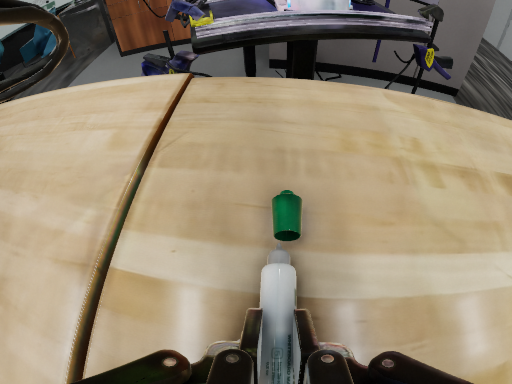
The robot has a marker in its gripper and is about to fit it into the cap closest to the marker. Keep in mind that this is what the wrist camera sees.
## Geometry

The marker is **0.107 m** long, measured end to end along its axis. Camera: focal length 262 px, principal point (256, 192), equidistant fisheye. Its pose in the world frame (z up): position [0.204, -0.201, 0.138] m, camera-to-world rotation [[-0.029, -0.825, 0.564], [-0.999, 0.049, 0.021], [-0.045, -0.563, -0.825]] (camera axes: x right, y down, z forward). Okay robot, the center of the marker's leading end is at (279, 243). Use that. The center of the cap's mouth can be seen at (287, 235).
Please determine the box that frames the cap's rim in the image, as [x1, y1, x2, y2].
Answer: [274, 230, 299, 241]

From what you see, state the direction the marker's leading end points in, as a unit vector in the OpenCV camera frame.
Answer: [0.05, -0.78, 0.63]

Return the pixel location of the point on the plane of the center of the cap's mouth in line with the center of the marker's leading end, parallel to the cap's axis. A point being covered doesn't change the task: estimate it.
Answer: (279, 237)

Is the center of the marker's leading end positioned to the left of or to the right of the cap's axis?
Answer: Left

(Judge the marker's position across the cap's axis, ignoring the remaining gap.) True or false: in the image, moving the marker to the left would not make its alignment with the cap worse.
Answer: False

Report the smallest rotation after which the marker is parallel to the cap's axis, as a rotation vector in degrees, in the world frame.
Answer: [0, -5, 0]

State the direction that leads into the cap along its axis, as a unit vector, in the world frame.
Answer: [1.00, -0.08, 0.00]

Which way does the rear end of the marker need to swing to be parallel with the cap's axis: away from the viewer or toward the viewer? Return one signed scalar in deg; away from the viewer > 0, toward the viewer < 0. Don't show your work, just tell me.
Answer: 5.0

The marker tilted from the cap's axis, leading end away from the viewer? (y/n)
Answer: Yes

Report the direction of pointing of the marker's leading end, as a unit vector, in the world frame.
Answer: [0.99, -0.08, -0.09]

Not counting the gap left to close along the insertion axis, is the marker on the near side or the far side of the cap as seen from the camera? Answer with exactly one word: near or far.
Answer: far

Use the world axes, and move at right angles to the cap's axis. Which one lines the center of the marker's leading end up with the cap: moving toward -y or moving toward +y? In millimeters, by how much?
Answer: -y, 4.2 mm

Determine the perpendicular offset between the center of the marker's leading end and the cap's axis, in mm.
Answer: 4.8 mm
